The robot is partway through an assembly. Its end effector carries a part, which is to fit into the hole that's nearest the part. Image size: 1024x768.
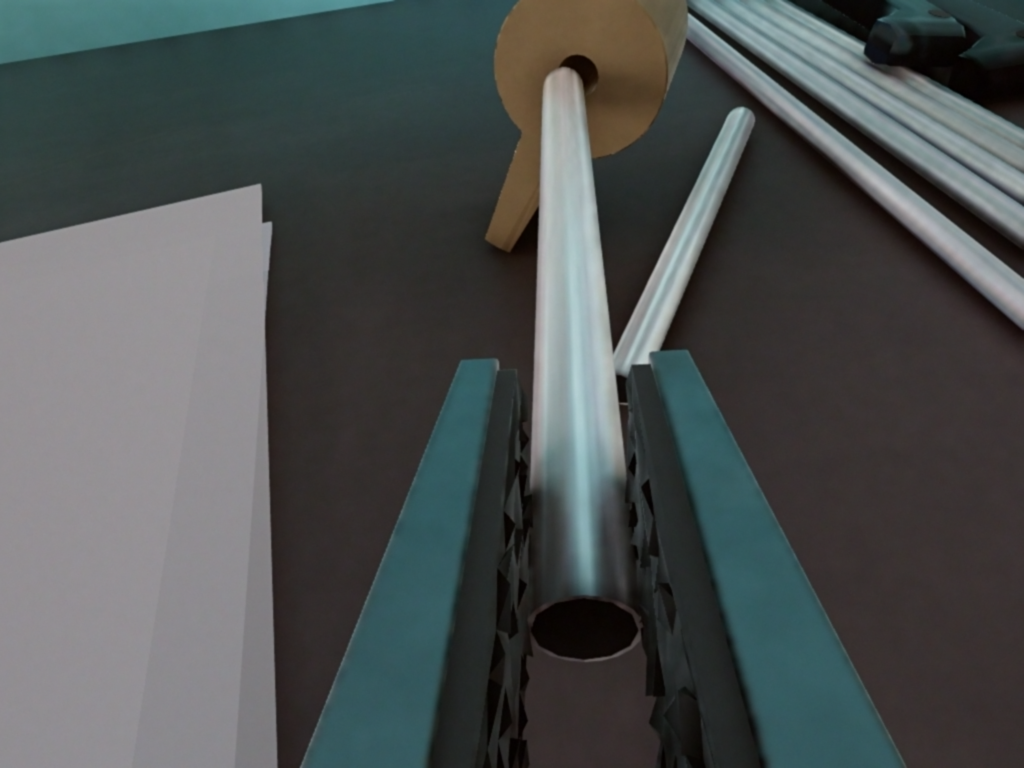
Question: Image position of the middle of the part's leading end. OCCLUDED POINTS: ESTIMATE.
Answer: (563, 88)
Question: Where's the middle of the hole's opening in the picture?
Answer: (577, 76)
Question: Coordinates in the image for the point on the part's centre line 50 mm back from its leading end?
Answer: (565, 152)
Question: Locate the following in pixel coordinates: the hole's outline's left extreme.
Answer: (557, 73)
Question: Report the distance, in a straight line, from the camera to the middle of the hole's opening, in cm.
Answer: 22.9 cm
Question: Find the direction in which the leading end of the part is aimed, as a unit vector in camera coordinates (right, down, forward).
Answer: [0.04, -0.63, 0.78]
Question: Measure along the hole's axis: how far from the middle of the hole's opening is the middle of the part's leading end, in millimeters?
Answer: 7 mm
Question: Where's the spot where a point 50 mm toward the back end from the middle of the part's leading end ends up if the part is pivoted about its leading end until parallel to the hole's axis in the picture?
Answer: (511, 169)
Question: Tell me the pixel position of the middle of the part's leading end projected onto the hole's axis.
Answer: (572, 85)
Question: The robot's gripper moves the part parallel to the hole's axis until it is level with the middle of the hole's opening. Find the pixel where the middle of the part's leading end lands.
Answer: (569, 78)
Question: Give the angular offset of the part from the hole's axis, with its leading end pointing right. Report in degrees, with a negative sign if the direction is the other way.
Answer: -15
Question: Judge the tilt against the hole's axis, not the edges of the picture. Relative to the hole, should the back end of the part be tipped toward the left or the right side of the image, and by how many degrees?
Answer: Toward the left side, 15 degrees
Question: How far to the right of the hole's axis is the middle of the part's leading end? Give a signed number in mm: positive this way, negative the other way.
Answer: -3
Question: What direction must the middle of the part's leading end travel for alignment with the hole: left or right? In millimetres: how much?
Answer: right, 3 mm
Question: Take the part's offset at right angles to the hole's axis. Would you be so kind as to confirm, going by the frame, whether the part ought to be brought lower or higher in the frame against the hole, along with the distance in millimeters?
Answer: Higher, 1 mm
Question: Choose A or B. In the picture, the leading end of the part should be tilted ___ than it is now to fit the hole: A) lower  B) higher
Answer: B
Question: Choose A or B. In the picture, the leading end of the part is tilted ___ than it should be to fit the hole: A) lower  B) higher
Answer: A
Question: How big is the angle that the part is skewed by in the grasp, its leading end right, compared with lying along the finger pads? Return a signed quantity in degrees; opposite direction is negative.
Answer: 0
